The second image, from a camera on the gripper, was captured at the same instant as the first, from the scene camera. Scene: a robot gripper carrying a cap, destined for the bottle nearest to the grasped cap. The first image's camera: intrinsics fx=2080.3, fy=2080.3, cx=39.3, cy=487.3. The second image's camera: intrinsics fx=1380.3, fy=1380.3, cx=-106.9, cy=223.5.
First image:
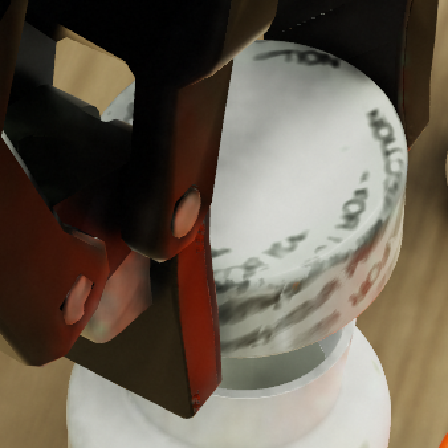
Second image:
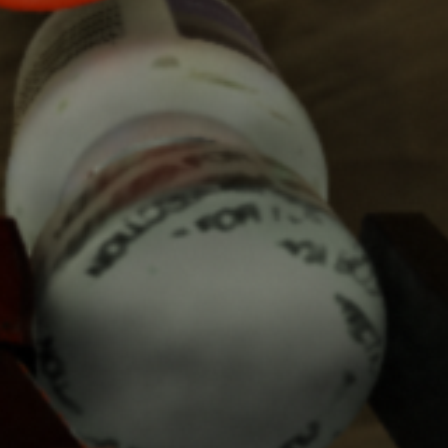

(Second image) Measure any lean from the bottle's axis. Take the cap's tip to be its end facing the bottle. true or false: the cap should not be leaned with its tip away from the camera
false

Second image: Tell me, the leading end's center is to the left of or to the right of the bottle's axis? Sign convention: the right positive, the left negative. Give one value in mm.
-0.1

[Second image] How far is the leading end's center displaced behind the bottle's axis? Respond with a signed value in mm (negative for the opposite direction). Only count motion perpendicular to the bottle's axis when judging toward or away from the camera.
-0.3

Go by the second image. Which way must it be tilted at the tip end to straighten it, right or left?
right

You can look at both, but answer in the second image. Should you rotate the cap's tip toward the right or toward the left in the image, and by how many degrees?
Toward the right, 5°
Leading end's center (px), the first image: [248, 243]
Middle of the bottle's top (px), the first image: [238, 305]
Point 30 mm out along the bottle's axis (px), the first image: [255, 146]
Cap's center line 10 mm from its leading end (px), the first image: [243, 192]
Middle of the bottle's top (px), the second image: [176, 252]
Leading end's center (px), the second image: [182, 285]
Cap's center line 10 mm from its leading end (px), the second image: [199, 324]
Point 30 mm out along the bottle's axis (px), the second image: [198, 348]
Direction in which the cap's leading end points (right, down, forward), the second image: [0.00, -0.41, 0.91]
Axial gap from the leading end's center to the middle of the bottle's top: 12.3 mm
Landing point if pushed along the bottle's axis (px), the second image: [174, 250]
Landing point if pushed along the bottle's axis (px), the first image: [241, 305]

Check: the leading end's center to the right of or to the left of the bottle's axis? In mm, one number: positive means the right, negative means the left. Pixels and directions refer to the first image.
+0.3

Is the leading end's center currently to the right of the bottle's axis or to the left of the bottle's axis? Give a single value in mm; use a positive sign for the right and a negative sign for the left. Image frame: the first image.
+0.3

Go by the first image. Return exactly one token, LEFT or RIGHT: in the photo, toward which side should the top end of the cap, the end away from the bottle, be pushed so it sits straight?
RIGHT
